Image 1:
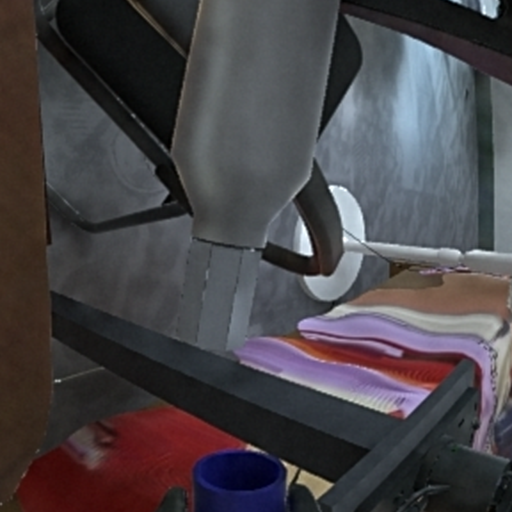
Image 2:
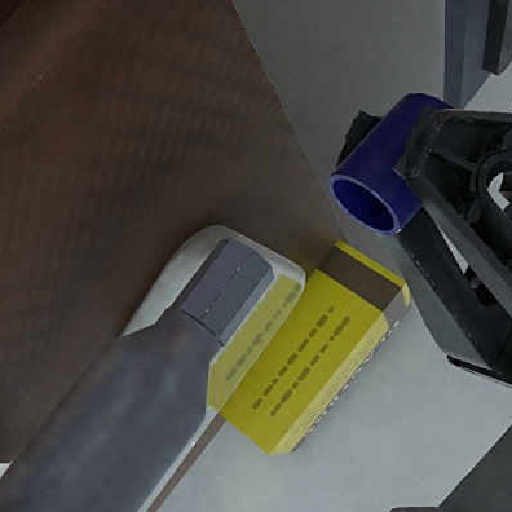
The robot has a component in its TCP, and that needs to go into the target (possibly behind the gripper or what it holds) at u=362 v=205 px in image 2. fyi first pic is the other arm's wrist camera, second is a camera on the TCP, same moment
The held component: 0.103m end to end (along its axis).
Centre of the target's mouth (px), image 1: (240, 470)
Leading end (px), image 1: (210, 338)
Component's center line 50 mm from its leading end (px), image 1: (256, 74)
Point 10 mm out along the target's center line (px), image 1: (240, 422)
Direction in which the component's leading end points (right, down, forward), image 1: [-0.18, 0.97, 0.16]
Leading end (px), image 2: (247, 258)
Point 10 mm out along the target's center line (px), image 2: (329, 241)
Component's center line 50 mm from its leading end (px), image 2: (103, 452)
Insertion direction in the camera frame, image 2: [0.68, -0.74, 0.00]
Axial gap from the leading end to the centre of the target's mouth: 24 mm
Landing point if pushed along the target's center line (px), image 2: (323, 176)
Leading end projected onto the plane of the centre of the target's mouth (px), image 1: (210, 450)

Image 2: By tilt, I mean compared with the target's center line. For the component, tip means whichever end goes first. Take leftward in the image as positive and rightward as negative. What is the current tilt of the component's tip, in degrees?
6°

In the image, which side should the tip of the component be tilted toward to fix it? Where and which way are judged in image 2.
Right

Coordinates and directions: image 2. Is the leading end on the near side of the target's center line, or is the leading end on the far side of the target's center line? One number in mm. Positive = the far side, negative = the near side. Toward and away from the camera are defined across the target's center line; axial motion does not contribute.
2

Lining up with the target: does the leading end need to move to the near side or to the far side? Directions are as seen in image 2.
Near side

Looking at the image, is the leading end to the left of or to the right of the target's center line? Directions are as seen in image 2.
Left

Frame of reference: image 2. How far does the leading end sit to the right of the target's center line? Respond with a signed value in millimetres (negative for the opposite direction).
-10

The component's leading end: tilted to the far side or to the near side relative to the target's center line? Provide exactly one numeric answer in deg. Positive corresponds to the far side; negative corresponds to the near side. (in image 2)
7

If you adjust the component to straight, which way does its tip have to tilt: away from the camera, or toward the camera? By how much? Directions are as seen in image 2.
Toward the camera, 7 degrees
